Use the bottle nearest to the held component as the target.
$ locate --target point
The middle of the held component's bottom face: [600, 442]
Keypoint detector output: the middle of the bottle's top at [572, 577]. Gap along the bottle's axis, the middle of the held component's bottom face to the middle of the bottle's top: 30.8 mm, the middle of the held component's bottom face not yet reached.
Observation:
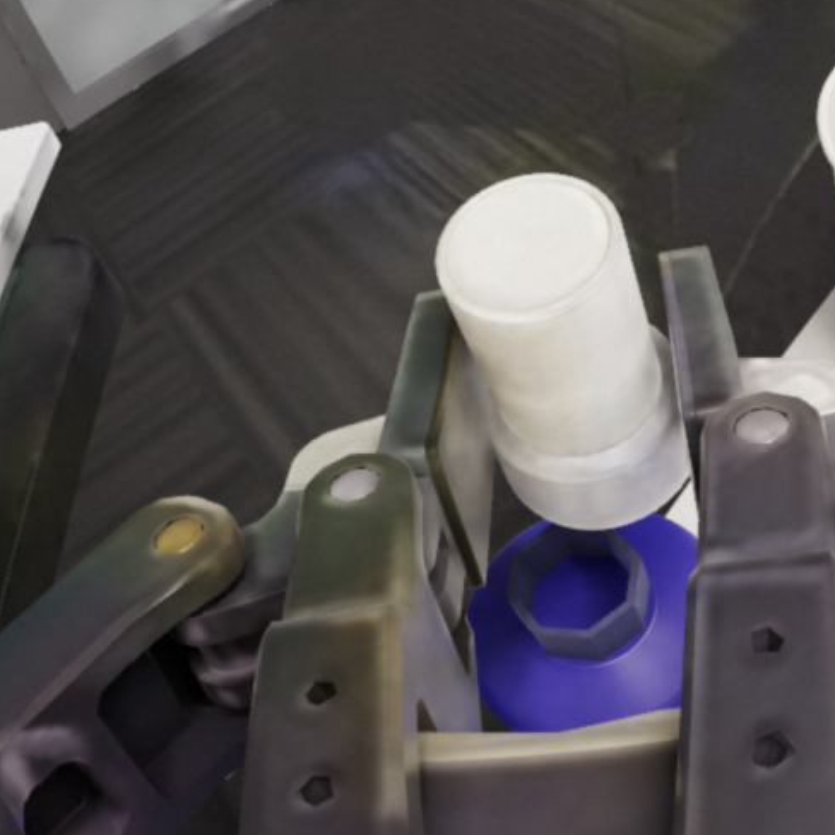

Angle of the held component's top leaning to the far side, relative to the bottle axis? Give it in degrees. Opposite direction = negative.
-3
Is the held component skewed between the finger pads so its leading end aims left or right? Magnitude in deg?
1° right
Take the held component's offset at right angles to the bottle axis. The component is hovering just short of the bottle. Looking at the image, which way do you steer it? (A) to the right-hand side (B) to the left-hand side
B
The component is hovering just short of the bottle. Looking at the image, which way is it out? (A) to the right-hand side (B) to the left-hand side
A
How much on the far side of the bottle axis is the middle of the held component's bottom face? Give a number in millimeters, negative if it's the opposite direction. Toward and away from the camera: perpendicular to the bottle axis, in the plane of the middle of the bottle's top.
+4
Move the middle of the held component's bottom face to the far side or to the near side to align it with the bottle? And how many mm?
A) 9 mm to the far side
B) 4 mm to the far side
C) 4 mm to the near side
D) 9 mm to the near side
C
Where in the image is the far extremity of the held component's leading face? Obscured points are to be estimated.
[566, 368]
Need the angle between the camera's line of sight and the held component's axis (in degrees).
30
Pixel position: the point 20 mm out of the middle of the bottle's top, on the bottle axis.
[546, 525]
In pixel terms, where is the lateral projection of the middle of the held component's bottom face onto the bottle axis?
[530, 492]
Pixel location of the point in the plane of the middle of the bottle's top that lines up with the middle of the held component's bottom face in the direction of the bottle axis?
[632, 533]
